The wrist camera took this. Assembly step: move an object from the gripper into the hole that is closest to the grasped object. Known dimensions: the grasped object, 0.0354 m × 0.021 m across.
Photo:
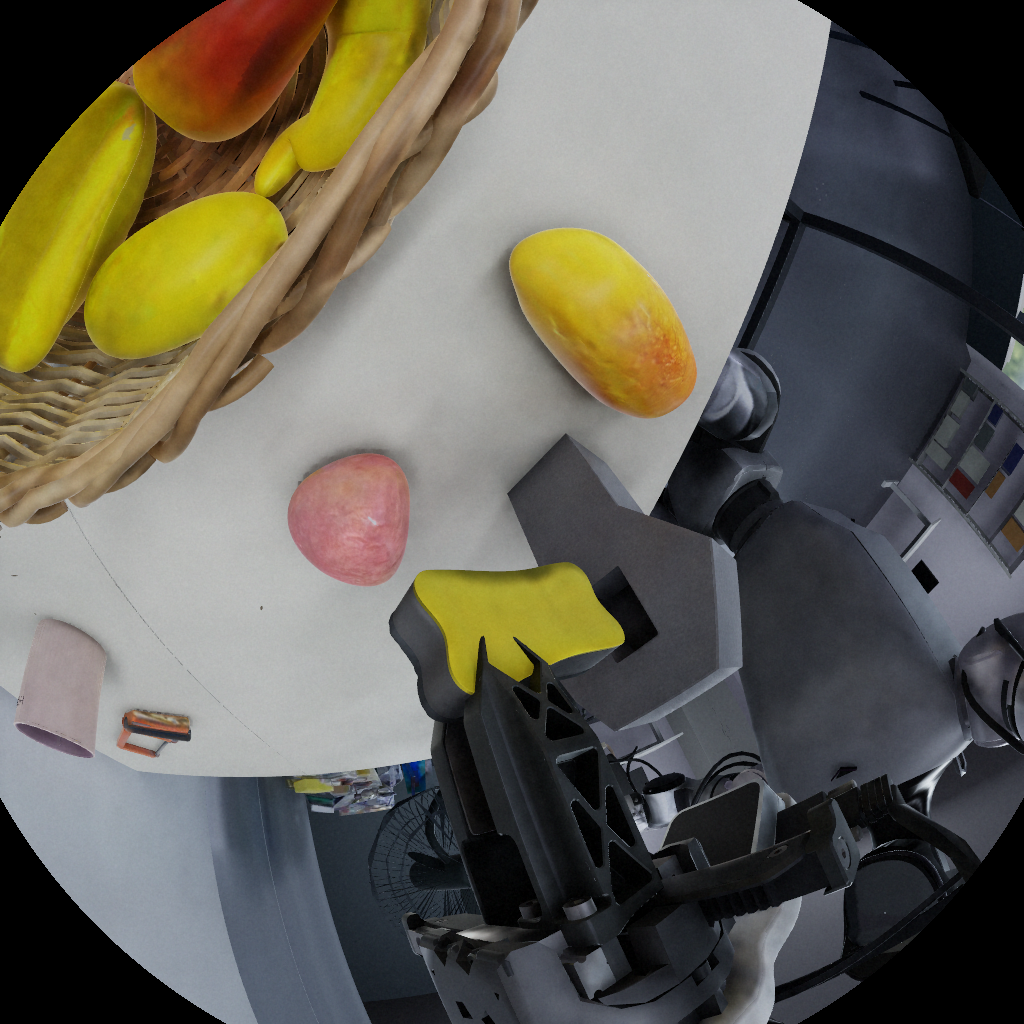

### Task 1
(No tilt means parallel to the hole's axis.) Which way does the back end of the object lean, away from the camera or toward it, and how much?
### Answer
Toward the camera, 2 degrees.
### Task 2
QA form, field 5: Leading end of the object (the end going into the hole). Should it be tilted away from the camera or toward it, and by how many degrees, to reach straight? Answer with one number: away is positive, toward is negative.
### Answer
-2°
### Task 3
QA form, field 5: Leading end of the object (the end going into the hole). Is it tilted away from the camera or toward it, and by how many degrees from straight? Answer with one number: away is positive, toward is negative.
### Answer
2°
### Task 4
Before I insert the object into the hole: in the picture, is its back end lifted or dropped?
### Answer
Dropped
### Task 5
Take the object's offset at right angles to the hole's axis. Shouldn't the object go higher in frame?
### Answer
Yes
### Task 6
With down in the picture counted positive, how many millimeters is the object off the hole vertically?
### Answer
3.4 mm
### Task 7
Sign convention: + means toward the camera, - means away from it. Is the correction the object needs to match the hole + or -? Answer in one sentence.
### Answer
The correction is -.
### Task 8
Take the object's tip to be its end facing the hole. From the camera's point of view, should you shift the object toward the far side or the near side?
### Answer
The far side
